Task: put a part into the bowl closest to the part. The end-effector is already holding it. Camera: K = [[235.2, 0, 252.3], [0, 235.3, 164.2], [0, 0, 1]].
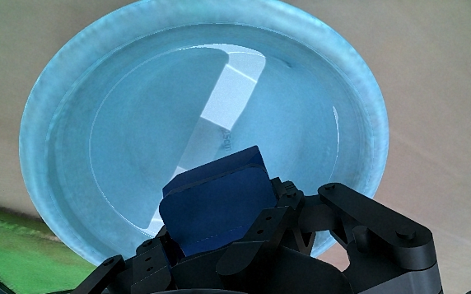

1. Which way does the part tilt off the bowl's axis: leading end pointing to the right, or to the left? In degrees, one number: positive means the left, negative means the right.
-6
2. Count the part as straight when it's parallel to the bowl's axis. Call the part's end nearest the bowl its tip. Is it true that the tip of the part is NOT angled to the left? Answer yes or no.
yes
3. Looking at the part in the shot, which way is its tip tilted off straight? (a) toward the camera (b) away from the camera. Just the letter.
b
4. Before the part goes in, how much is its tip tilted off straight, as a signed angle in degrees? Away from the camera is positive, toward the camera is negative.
+22°
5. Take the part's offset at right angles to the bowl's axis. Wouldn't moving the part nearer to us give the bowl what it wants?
No
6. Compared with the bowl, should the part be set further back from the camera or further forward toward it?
Further back
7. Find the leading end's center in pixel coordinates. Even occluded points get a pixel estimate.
[231, 200]
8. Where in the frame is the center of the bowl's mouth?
[226, 188]
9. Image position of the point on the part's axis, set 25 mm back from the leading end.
[229, 214]
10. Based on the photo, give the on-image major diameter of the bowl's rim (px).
302
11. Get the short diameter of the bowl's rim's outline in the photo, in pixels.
245
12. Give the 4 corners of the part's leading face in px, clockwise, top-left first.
[173, 174], [257, 144], [285, 224], [207, 250]
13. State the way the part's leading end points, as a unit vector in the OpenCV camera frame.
[-0.04, -0.22, 0.98]
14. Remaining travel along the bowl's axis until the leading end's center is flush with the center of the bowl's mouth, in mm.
16.3 mm
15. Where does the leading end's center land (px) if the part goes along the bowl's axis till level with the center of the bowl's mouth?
[229, 186]
